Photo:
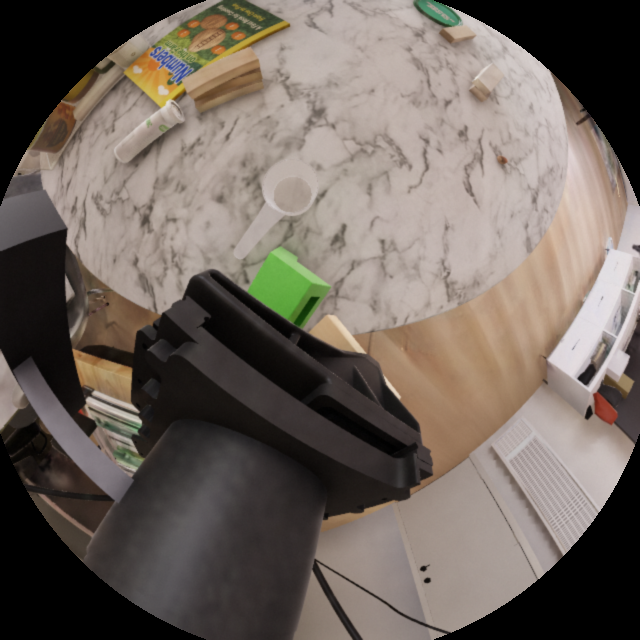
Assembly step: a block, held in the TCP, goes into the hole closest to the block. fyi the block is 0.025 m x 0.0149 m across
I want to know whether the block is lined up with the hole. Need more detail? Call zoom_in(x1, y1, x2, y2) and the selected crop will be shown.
zoom_in(260, 280, 360, 380)
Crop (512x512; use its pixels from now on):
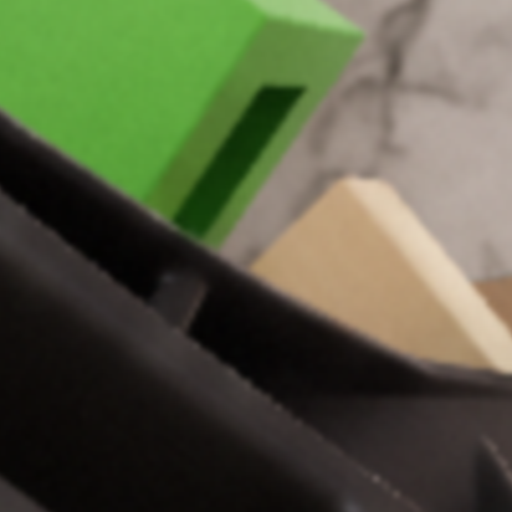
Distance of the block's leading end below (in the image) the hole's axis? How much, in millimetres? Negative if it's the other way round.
+1.2
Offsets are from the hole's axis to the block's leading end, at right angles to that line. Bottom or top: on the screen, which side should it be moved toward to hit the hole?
top
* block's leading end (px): (304, 237)
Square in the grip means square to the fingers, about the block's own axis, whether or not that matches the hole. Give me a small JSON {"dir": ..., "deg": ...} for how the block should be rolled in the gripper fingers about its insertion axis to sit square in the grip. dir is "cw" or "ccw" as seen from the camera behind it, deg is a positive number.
{"dir": "ccw", "deg": 8}
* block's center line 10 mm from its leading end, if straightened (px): (359, 281)
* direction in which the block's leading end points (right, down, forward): [-0.58, -0.74, 0.33]
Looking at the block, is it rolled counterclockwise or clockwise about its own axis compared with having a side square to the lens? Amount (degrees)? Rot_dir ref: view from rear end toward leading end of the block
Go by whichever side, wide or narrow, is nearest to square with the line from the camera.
counterclockwise, 21 degrees
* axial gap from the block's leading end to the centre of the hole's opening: 15.9 mm
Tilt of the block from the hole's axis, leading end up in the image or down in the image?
up
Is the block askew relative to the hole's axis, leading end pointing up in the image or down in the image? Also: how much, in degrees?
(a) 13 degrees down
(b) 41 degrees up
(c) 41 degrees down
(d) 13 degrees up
d
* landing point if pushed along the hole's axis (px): (219, 169)
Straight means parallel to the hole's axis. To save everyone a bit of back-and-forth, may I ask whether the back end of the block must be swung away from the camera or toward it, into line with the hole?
Away
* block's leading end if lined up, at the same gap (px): (313, 233)
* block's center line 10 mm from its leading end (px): (346, 291)
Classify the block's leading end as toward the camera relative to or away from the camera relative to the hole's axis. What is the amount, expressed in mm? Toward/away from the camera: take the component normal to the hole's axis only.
Unclear from this view: probably between 7.0 mm toward and 4.0 mm away. A closer look or another angle would help.
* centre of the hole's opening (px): (230, 167)
